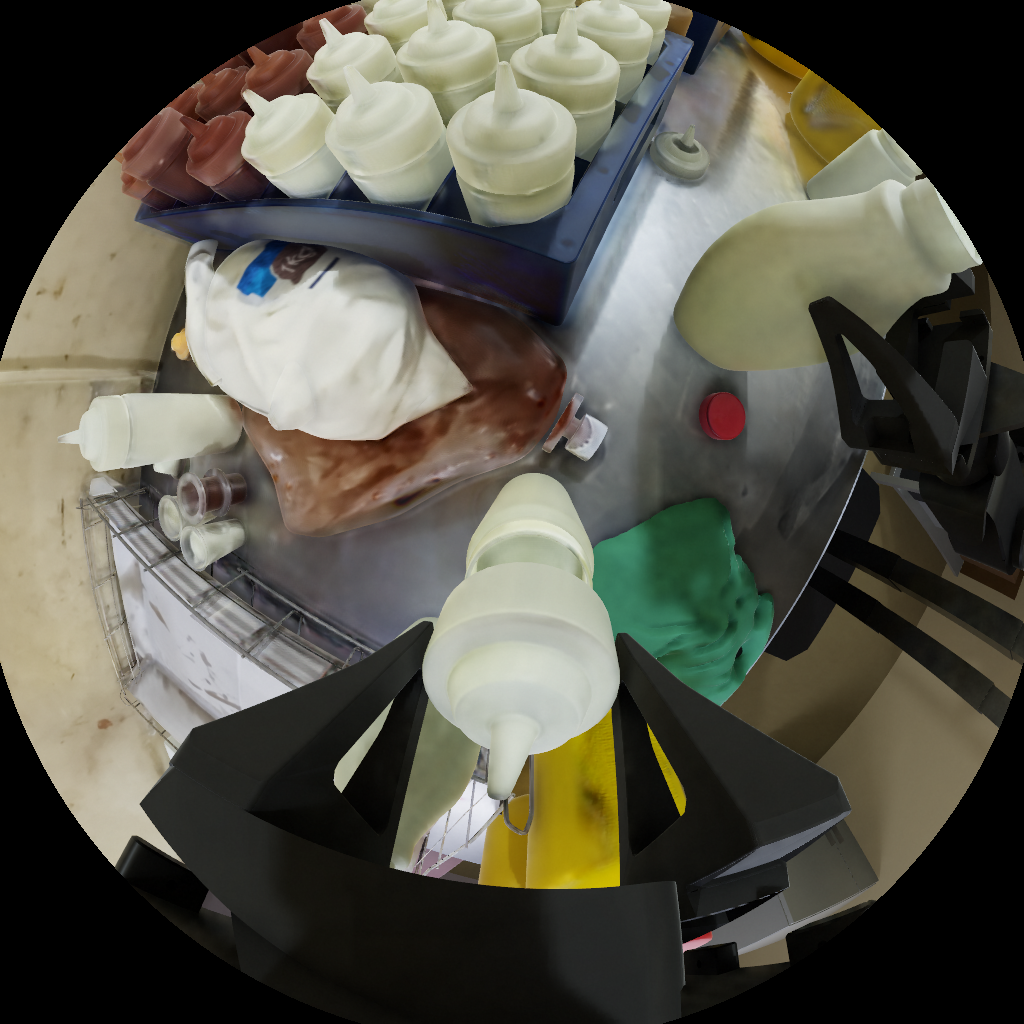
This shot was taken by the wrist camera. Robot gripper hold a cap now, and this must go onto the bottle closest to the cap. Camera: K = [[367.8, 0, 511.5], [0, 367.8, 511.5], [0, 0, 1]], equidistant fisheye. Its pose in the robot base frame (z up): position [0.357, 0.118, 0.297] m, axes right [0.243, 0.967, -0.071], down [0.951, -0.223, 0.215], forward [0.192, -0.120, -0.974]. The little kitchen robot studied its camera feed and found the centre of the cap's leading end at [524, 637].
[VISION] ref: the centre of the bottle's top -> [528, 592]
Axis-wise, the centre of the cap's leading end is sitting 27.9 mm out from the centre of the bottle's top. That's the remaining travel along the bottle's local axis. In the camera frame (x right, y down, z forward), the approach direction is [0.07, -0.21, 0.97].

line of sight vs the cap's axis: 39°

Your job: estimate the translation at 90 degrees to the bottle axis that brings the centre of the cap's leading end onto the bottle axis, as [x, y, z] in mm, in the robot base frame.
[-2.7, 0.9, 0.0]

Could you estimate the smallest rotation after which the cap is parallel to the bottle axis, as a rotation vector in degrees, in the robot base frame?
[-2, -6, 0]

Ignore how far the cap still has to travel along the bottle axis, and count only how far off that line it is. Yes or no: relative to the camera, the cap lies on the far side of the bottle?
Yes

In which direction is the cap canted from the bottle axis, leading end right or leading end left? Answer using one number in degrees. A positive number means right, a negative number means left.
0

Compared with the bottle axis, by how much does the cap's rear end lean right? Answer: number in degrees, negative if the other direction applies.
0
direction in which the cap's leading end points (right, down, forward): [0.08, -0.33, 0.94]

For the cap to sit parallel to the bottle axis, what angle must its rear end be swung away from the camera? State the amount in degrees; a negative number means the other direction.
-7

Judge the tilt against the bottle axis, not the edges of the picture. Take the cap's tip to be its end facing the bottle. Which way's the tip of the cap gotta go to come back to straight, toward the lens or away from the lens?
Away
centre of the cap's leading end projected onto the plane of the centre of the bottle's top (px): [527, 599]
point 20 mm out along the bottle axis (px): [526, 618]
